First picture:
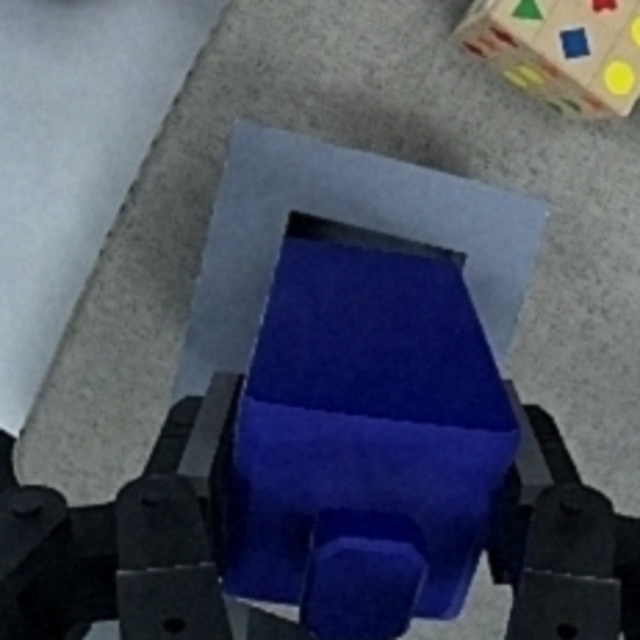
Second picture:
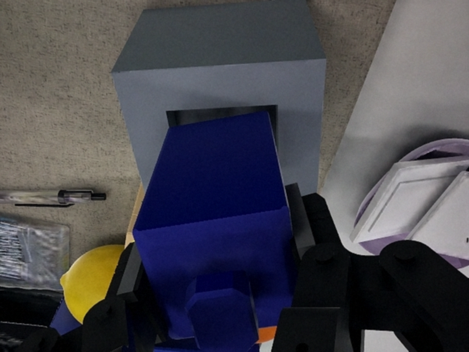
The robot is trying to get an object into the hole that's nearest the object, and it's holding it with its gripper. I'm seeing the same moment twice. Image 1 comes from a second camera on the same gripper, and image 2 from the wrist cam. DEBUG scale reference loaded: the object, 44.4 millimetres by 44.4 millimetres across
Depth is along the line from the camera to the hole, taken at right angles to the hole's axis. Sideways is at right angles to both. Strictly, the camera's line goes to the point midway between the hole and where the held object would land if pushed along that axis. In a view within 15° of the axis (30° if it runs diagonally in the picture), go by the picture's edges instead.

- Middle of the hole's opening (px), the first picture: x=357, y=320
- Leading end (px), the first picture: x=357, y=327
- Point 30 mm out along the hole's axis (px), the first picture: x=369, y=352
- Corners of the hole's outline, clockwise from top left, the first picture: x=289, y=208, x=468, y=253, x=419, y=421, x=246, y=383
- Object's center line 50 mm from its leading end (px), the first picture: x=359, y=435
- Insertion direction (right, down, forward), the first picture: [-0.05, -0.09, 0.99]
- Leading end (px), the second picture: x=226, y=163
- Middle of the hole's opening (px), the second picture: x=226, y=152
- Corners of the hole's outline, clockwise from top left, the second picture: x=165, y=110, x=278, y=104, x=279, y=189, x=182, y=193
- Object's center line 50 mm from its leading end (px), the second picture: x=225, y=226
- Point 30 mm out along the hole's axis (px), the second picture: x=224, y=195
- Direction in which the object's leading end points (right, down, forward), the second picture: [0.00, -0.47, 0.88]
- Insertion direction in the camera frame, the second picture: [0.02, -0.64, 0.77]
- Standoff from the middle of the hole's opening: 8.2 mm
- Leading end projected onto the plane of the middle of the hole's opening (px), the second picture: x=227, y=152
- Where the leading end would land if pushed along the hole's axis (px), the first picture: x=354, y=320
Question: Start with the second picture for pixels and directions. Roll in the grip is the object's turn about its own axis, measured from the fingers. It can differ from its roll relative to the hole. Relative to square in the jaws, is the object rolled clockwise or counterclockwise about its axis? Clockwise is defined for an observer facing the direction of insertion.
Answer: Clockwise
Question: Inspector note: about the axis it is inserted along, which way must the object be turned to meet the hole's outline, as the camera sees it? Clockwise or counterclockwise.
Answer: clockwise
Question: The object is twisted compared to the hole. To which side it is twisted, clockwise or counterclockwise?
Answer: Counterclockwise
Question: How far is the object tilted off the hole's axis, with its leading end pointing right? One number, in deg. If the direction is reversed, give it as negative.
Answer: -1
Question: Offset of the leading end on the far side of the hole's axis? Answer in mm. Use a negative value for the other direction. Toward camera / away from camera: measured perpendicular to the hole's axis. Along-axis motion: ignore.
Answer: -0.2
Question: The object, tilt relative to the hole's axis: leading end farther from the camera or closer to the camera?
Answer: Farther
